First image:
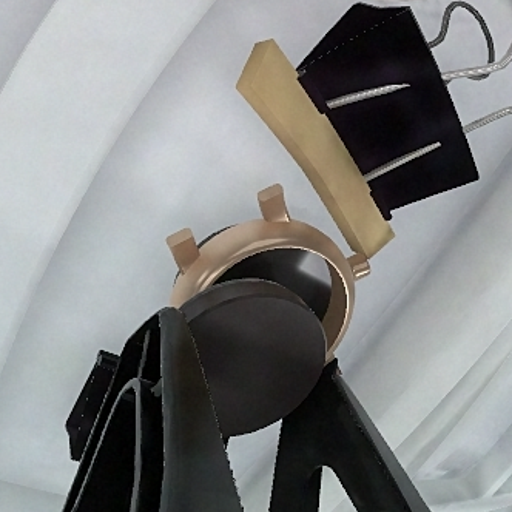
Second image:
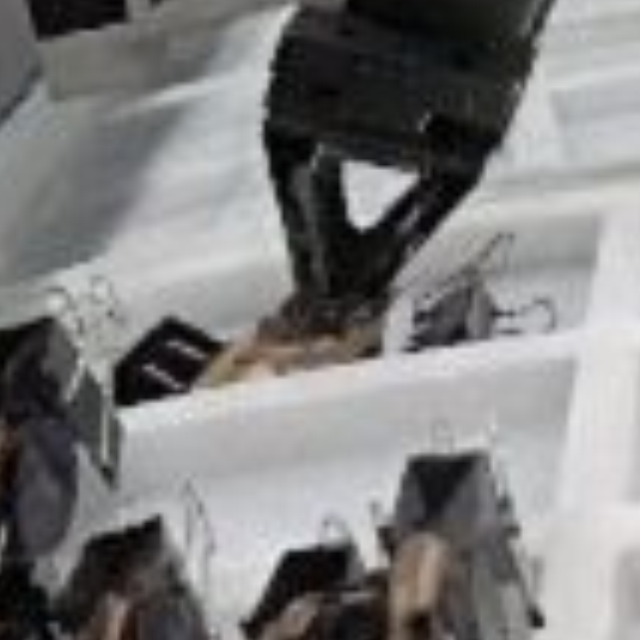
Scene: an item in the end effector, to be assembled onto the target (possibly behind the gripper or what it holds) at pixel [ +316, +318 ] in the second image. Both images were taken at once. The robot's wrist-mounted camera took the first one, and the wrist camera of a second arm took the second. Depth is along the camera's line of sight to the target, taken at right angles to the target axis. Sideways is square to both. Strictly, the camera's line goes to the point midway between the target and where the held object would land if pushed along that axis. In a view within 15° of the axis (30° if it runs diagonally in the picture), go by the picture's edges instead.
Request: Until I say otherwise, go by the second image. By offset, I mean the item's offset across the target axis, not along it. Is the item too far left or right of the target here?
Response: right

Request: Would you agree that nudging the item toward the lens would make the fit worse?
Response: Yes

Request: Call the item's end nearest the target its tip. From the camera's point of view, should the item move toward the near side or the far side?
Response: Toward the far side.

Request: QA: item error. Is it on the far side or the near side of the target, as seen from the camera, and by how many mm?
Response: Near side, 7 mm
